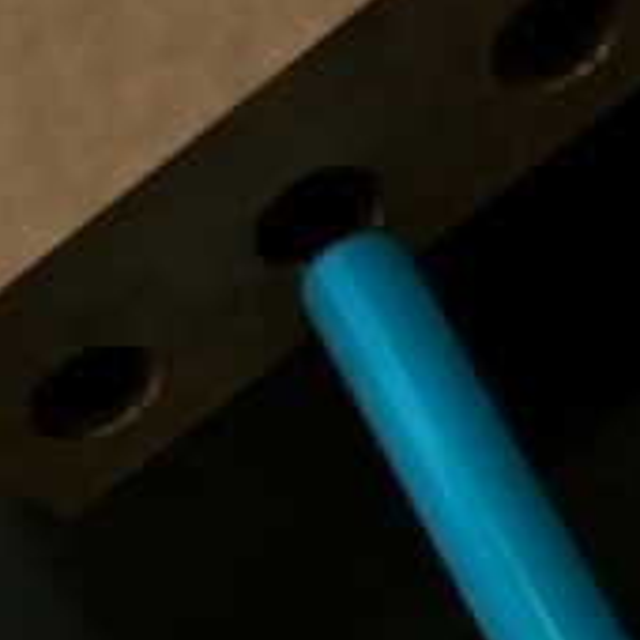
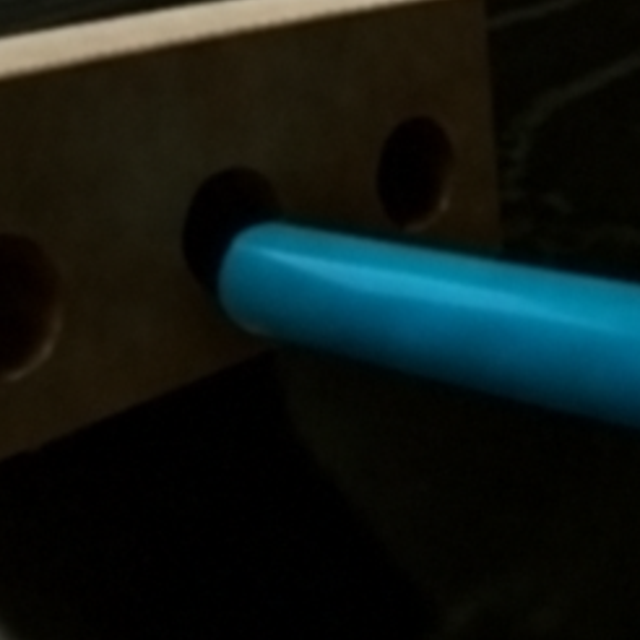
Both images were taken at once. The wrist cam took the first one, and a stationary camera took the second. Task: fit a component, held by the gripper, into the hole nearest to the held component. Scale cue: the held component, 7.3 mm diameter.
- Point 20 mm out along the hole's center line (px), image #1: (456, 459)
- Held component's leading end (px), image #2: (254, 275)
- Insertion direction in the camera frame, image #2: [-0.79, -0.08, 0.61]
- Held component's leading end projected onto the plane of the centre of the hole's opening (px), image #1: (334, 241)
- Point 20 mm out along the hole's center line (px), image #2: (457, 272)
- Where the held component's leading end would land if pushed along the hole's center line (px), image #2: (234, 271)
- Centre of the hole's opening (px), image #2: (235, 232)
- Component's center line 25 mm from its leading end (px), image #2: (554, 339)

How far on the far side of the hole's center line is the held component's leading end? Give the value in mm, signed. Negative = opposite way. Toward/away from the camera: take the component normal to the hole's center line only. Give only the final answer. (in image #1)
2.7

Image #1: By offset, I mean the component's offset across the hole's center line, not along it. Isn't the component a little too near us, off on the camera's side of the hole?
No
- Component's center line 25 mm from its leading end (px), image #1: (518, 570)
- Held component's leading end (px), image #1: (348, 266)
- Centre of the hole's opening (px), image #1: (321, 219)
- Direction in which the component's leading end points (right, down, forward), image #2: [-0.79, -0.08, 0.61]
